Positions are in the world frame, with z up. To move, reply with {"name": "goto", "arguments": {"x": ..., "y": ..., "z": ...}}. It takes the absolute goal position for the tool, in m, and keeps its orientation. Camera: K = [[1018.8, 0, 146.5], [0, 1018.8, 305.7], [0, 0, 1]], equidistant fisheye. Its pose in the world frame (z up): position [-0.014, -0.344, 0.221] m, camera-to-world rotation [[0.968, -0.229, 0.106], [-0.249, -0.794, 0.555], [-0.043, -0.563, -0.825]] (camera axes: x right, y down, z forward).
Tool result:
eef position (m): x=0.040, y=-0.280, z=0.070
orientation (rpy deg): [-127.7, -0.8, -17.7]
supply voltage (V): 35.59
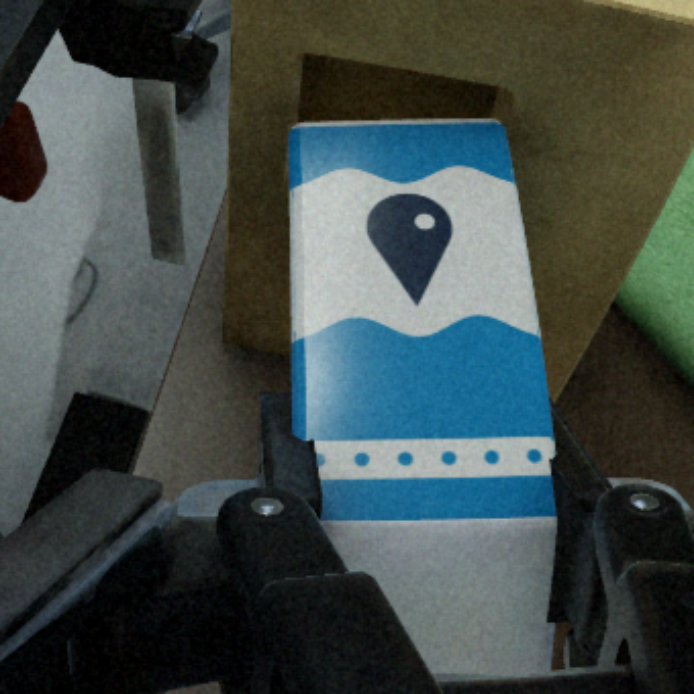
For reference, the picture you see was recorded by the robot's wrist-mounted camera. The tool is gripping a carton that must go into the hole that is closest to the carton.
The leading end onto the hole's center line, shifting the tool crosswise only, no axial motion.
{"name": "goto", "arguments": {"x": 0.039, "y": -0.279, "z": 0.076}}
